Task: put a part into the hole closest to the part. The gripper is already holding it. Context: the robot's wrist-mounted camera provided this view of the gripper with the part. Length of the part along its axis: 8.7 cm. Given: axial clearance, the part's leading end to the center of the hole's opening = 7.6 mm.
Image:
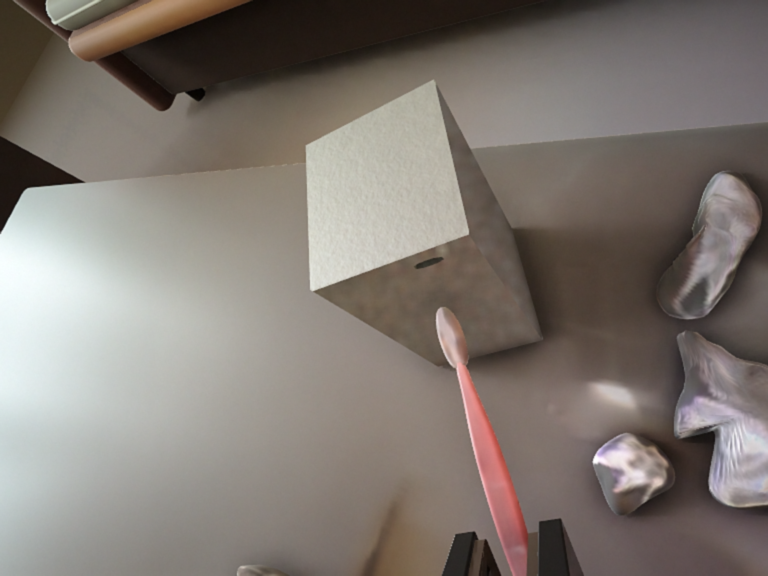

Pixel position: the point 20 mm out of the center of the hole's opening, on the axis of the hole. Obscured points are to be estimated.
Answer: (441, 338)
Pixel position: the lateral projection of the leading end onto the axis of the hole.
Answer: (433, 290)
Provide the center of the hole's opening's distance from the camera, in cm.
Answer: 11.3 cm
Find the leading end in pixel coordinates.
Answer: (441, 308)
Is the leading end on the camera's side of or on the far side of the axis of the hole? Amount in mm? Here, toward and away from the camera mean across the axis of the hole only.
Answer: 11.6 mm to the far side
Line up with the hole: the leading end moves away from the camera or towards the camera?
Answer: Towards
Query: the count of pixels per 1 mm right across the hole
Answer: 4.1
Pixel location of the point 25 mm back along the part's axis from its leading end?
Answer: (471, 400)
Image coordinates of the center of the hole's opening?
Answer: (428, 262)
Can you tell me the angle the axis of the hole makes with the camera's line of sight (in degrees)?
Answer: 60.2
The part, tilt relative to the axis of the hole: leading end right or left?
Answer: Left
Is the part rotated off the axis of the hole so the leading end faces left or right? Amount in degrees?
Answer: 7.1° left
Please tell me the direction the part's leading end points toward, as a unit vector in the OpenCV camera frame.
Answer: [-0.22, -0.85, 0.49]
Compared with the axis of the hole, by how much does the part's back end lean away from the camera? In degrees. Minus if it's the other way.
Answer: -1.0
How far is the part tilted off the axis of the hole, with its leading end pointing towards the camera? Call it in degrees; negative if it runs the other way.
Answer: -1.0
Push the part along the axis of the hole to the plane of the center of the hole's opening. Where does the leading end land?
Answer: (437, 283)
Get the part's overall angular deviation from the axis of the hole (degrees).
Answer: 7.2
